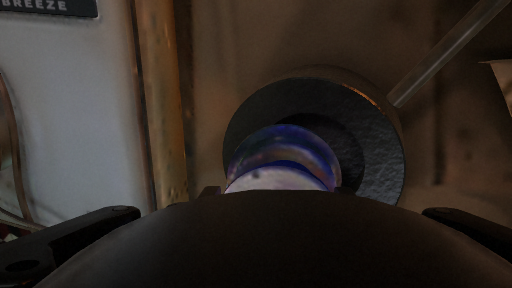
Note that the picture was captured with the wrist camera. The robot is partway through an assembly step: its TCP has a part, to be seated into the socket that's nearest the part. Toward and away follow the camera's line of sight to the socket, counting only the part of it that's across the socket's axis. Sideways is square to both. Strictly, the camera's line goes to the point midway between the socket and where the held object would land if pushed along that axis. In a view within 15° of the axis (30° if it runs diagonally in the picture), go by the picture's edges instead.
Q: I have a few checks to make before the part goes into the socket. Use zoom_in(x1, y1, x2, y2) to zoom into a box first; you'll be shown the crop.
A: zoom_in(170, 60, 390, 280)
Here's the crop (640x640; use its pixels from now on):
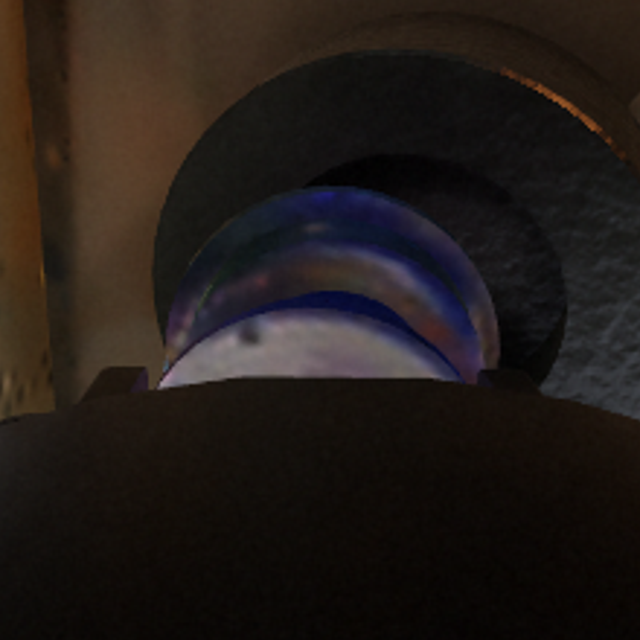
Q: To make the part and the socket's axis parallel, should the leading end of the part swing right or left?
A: right
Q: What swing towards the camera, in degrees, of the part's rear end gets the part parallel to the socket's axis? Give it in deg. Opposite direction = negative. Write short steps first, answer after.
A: Leading end at (324, 356)
10 mm back along its center line: (324, 379)
If it were straight, that would be at (309, 384)
The difference has a component of 10.0 px closer to the camera
At about 5.4 px/mm, that's 10.0 / 5.4 = 1.9 mm
Its rear end leans asin(1.9 / 10) = 11° that way, so its leading end points farther from the camera
Answer: -11
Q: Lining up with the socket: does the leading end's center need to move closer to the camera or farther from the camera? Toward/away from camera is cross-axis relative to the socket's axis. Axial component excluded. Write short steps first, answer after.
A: Leading end at (324, 356), socket at (400, 315)
Gap along the axis ≈ 18.2 mm
Pushed straight in, it lands at (349, 312)
Its miss has a component of 19.8 px farther from the camera
Scale that way ≈ 4.95 px/mm
Offset = 19.8 / 4.95 = 4.0 mm
Answer: closer
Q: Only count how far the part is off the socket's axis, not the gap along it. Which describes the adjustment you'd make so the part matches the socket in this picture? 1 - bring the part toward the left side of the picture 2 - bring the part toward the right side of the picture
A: 2
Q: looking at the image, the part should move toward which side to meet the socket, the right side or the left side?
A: the right side
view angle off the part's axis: 21°
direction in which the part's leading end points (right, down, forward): [0.07, -0.26, 0.96]
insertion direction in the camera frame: [0.30, -0.35, 0.89]
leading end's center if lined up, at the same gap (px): (379, 360)
